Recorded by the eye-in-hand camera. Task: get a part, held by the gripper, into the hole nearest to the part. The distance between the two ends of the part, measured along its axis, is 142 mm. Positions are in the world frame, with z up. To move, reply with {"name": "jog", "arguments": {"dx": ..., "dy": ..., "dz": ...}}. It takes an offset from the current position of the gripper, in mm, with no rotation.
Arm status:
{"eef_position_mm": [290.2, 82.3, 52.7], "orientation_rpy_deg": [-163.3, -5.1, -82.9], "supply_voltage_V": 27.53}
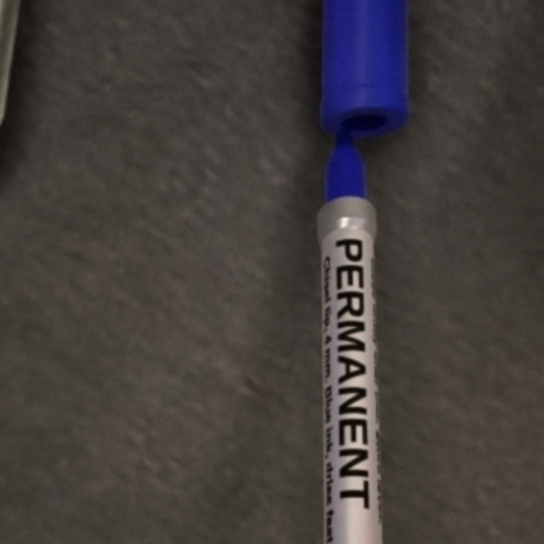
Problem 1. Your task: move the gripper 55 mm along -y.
{"name": "jog", "arguments": {"dx": 0.0, "dy": -55.0, "dz": 0.0}}

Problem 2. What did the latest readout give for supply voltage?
27.53 V
